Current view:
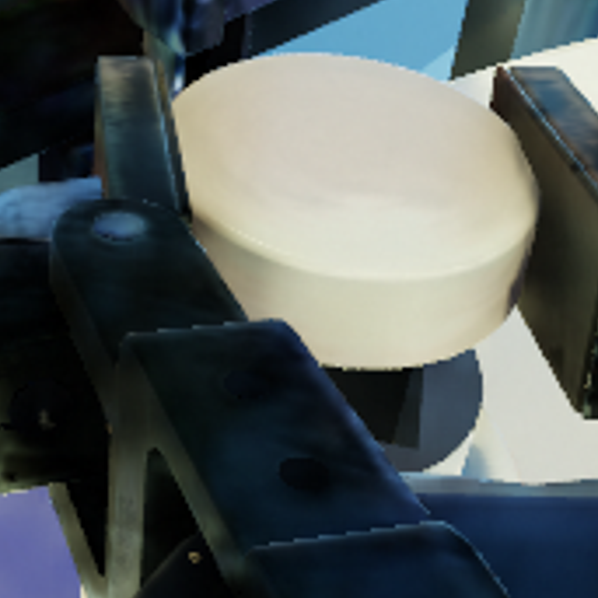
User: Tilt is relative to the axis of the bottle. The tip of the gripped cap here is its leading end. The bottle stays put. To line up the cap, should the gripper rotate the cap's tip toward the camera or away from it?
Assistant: Rotate the tip 6° away from the camera.
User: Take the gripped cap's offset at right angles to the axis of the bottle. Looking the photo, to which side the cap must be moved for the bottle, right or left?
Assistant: Right
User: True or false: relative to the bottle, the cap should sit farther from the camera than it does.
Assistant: True
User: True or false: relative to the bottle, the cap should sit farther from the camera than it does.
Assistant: True
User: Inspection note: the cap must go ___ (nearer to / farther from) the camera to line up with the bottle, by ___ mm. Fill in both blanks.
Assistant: Farther from, 4 mm
